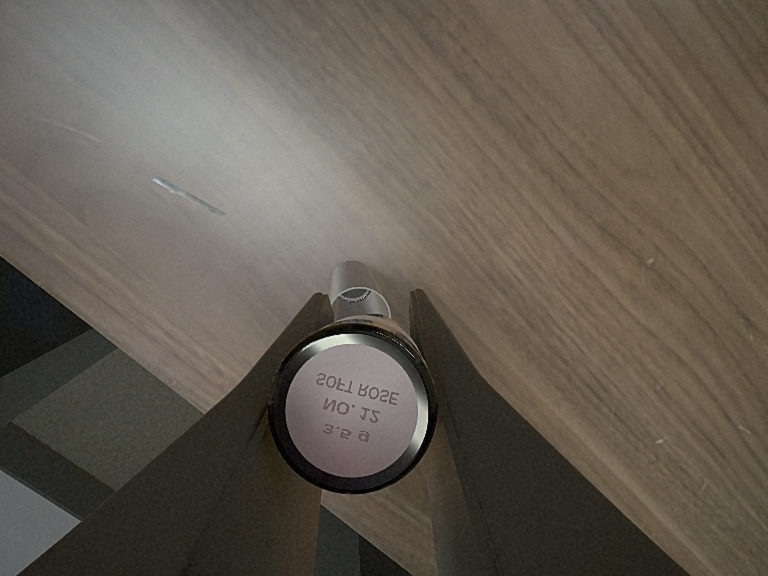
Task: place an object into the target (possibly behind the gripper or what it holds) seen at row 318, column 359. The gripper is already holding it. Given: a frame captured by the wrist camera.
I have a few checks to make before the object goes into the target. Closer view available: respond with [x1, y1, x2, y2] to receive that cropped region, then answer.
[160, 196, 540, 576]
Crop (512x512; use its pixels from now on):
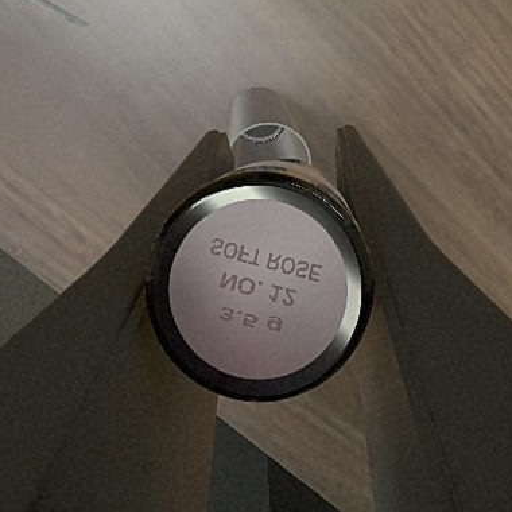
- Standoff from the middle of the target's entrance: 20.7 mm
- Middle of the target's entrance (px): (268,165)

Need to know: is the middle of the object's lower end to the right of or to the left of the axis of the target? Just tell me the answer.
Right
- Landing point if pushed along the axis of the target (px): (280,169)
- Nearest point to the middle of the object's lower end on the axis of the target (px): (274,196)
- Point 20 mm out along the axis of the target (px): (273,194)
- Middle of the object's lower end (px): (288,201)

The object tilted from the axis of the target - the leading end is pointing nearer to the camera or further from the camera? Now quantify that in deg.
14° further
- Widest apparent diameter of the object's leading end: 86 px
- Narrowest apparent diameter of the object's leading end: 86 px

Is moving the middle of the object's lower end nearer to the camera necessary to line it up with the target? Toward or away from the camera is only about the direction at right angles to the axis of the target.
Yes

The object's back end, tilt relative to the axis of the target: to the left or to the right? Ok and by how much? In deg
4° left

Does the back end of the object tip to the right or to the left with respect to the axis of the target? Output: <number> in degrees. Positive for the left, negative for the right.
+4
